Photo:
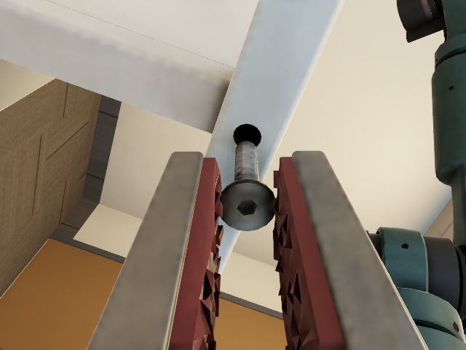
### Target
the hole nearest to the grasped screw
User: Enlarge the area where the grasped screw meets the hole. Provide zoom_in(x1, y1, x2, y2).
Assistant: zoom_in(170, 80, 340, 250)
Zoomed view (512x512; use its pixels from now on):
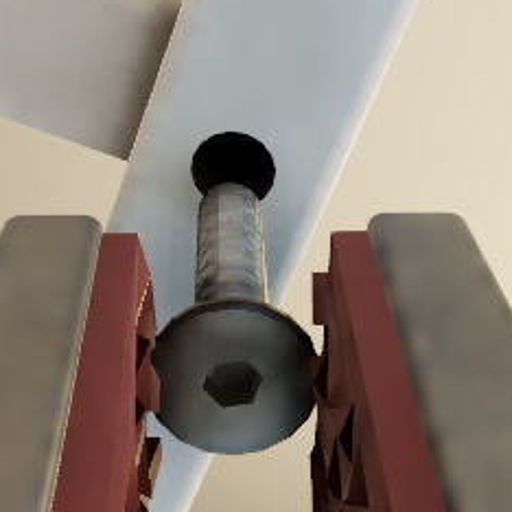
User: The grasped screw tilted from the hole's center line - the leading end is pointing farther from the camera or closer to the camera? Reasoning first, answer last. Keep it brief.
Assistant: Leading end at [229, 209]
20 mm back along its center line: [231, 335]
If it were straight, that would be at [191, 358]
The difference has a component of 31.0 px closer to the camera
At about 13.23 px/mm, that's 31.0 / 13.23 = 2.3 mm
Its tail end leans asin(2.3 / 20) = 7° that way, so its leading end points farther from the camera
Final answer: Farther
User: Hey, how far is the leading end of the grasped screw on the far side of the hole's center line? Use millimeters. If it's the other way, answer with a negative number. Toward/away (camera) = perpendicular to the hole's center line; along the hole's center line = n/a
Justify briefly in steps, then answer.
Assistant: Leading end at [229, 209], hole at [233, 170]
Gap along the axis ≈ 0.6 mm
Pushed straight in, it lands at [230, 205]
Its miss has a component of 34.6 px farther from the camera
Scale that way ≈ 11.77 px/mm
Offset = 34.6 / 11.77 = 2.9 mm
Final answer: 2.9
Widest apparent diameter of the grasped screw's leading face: 63 px
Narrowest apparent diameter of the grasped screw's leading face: 58 px
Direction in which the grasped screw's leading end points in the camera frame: [0.02, -0.44, 0.90]
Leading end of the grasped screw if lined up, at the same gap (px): [232, 174]
